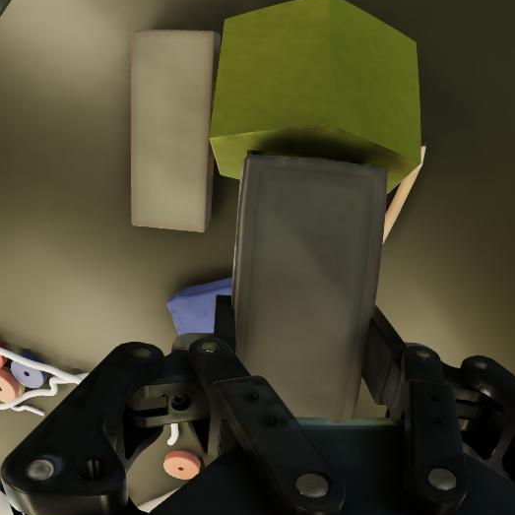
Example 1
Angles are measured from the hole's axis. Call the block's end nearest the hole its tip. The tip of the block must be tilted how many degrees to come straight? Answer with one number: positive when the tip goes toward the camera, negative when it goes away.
-13.6°

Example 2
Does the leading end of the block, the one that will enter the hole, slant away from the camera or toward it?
toward

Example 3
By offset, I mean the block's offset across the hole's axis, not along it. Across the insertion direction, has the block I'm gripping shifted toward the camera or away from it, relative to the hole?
It has shifted toward the camera.

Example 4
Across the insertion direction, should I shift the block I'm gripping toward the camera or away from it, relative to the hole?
I should shift it away from the camera.

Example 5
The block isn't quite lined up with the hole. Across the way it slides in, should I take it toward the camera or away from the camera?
away
